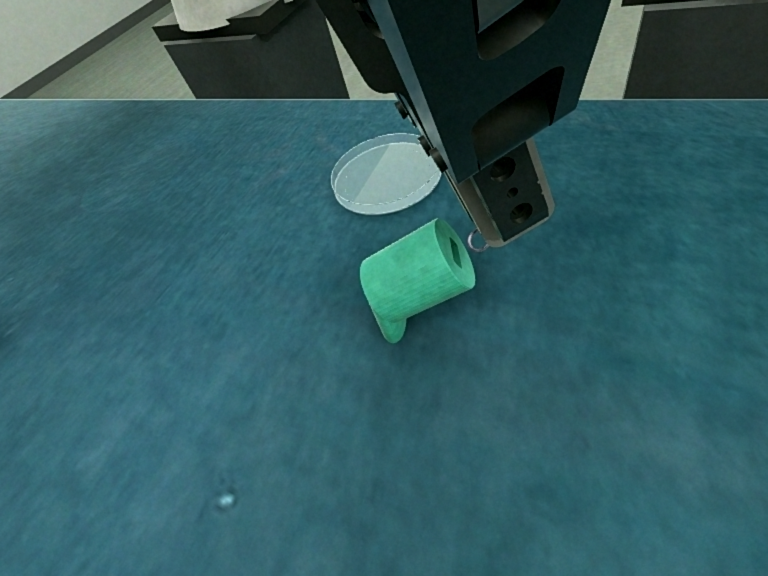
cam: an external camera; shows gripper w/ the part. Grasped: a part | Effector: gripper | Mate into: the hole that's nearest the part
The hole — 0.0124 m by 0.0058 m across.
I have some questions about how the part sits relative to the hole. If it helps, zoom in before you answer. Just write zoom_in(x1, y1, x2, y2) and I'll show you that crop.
zoom_in(410, 210, 510, 310)
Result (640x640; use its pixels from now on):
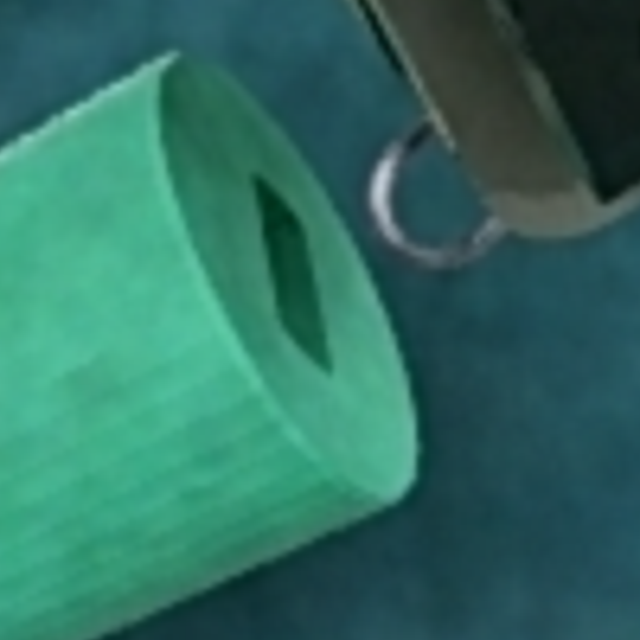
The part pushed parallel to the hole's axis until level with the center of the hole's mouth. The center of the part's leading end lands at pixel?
[275, 296]
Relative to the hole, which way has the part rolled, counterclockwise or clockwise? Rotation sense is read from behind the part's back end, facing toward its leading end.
Counterclockwise
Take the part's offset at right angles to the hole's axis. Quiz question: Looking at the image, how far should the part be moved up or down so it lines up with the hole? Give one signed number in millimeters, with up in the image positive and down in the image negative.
+0.7 mm
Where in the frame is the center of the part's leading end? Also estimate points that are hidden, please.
[381, 242]
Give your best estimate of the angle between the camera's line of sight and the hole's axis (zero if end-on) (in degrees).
73°
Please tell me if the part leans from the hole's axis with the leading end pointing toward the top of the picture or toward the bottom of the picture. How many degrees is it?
Down, 12°
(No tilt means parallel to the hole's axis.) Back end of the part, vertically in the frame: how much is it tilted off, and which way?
12°, up
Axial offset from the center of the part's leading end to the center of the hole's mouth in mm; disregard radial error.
6.4 mm
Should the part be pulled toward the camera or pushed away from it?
pushed
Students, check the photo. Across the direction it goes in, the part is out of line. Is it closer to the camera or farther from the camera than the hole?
Closer
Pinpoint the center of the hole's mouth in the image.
[292, 273]
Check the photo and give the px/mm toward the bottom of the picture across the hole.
18.3
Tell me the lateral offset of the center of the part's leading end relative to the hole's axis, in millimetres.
4.7 mm
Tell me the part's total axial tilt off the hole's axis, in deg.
14°
